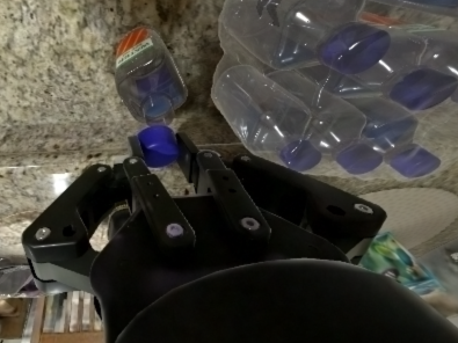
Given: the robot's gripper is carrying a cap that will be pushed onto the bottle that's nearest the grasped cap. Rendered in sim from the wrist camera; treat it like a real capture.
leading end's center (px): [154, 139]
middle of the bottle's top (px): [159, 116]
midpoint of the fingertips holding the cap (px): [155, 145]
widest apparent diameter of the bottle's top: 30 px
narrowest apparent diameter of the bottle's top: 24 px
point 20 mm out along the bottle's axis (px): [163, 130]
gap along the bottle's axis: 26.7 mm
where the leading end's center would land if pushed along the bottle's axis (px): [150, 119]
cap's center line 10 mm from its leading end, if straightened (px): [156, 147]
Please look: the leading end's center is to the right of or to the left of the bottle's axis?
left
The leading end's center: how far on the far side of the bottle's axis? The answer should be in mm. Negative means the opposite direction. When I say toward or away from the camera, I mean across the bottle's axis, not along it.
0.3
